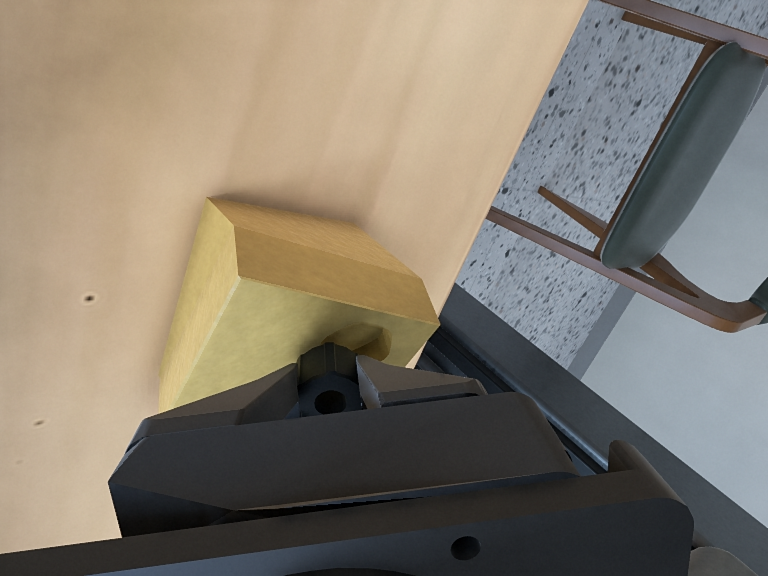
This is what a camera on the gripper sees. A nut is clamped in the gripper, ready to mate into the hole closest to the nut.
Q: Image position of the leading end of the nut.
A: [329, 369]

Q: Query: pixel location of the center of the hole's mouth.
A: [355, 348]

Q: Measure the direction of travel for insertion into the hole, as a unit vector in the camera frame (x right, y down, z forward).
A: [-0.23, -0.69, 0.69]

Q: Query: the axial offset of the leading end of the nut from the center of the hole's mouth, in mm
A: 5

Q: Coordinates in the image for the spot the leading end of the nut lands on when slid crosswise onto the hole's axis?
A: [358, 360]

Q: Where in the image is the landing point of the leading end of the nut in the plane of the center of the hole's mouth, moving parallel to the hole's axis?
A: [326, 357]

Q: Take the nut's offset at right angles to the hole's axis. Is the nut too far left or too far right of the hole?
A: left

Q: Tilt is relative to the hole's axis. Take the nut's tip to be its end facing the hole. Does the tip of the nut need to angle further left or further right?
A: Further left

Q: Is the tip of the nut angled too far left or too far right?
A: Too far right

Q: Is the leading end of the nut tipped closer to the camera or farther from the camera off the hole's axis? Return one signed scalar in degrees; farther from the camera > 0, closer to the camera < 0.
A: 16

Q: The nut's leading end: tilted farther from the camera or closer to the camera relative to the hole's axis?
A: farther

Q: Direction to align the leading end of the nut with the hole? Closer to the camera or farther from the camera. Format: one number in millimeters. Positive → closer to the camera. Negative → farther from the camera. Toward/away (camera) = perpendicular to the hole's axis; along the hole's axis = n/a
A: 1
